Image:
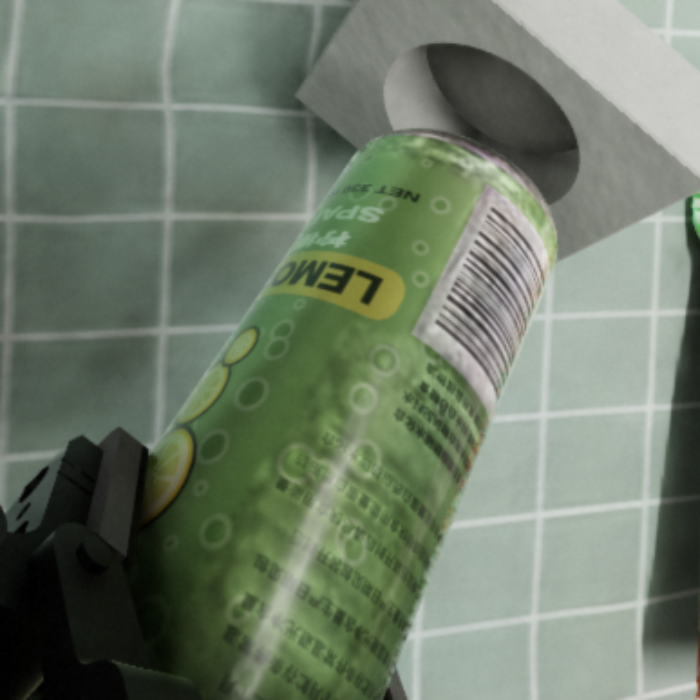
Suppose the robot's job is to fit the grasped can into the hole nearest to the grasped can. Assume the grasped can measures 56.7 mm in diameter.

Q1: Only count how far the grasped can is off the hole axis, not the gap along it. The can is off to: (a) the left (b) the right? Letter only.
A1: b
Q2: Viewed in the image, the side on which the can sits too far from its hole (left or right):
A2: Right
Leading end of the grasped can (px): (456, 201)
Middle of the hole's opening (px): (476, 131)
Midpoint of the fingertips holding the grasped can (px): (219, 578)
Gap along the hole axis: 23 mm
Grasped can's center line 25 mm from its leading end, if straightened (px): (408, 274)
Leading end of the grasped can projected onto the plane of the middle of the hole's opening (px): (494, 143)
